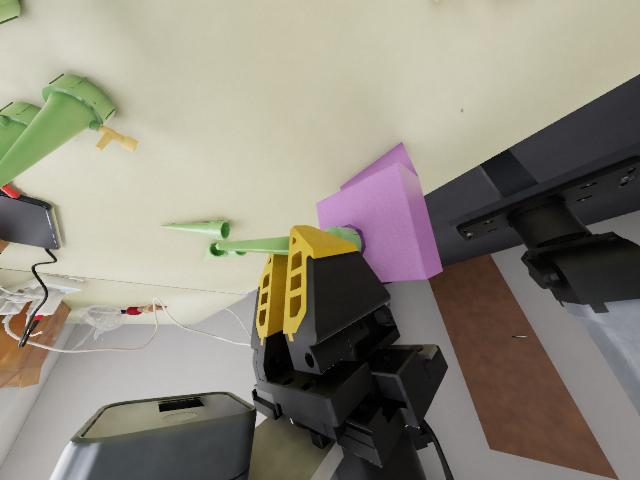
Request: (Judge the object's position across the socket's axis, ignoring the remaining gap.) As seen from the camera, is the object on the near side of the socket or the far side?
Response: near
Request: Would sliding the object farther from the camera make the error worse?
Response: No
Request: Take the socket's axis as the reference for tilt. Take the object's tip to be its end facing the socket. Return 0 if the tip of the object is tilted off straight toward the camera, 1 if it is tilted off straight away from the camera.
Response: 0
